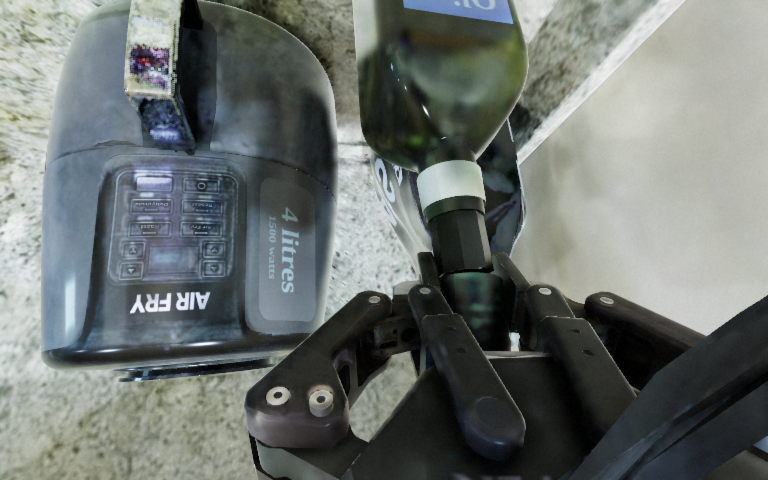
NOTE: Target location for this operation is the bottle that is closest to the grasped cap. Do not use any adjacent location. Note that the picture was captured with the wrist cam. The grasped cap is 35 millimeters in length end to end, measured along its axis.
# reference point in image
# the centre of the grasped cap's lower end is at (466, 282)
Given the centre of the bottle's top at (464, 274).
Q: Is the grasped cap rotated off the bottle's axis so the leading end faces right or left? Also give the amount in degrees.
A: Right, 4 degrees

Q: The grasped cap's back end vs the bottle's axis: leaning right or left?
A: Left

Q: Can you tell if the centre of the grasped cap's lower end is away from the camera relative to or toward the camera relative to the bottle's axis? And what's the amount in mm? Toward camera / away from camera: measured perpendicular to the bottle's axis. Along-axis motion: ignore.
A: Hard to tell from this view: probably between 8.0 mm toward and 2.0 mm away. I'd look again from closer, or from another side.

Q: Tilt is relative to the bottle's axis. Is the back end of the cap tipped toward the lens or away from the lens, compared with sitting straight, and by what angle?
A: Toward the lens, 6°

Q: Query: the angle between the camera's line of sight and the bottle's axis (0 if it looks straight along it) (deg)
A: 79 degrees

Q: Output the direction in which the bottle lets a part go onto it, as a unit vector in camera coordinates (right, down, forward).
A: [-0.08, -0.94, 0.32]

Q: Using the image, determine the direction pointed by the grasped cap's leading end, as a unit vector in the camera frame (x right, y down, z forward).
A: [0.01, -0.92, 0.40]

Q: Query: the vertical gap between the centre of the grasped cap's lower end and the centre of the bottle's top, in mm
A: 4.0 mm

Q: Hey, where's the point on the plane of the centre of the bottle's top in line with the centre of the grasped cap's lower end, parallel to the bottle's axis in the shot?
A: (465, 274)
